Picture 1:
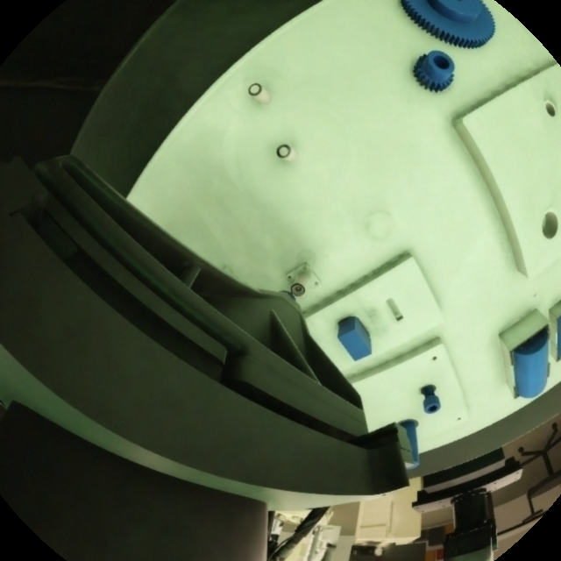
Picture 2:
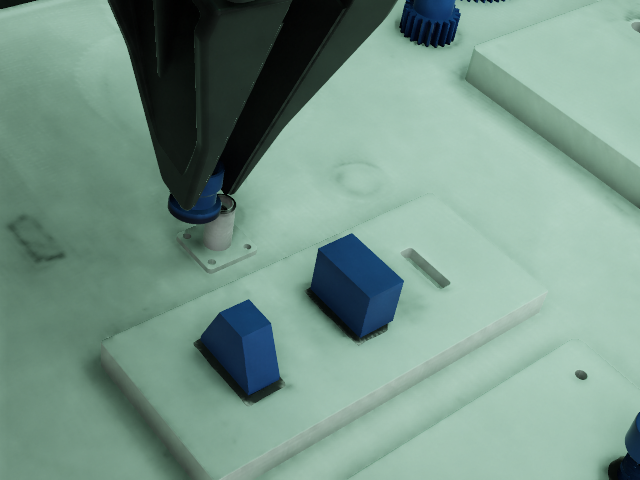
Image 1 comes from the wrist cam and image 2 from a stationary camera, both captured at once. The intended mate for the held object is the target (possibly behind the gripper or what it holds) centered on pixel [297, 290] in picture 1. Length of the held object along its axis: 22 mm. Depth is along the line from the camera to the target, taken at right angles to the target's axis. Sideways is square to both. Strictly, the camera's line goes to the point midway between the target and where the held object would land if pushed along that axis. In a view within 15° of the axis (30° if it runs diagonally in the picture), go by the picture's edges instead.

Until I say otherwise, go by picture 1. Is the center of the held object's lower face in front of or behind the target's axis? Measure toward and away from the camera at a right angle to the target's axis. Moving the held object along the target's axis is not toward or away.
behind

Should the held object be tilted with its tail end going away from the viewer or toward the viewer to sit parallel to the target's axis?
away

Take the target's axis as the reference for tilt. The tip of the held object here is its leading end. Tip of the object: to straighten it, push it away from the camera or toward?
Toward

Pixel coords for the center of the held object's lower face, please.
[284, 301]

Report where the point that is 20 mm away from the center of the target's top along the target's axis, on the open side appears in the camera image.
[289, 306]

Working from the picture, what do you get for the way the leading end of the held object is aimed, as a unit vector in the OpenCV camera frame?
[0.24, -0.28, 0.93]

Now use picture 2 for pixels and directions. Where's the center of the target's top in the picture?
[221, 202]

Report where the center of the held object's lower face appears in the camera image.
[193, 209]

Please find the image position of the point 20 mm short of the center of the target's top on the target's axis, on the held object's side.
[227, 146]

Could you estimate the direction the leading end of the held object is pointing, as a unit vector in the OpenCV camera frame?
[-0.18, 0.80, 0.58]

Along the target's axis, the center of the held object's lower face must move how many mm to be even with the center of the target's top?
2.7 mm

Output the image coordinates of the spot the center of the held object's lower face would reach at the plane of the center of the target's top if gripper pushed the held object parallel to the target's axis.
[193, 217]

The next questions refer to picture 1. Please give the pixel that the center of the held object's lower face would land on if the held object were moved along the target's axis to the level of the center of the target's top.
[285, 299]

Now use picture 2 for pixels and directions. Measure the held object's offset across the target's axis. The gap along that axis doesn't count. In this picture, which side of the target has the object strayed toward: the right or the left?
It has strayed toward the left.

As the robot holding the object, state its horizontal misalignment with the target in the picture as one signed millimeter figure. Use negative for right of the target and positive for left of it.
+7.3 mm

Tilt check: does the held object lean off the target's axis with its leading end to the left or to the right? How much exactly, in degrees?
left, 1.9 deg
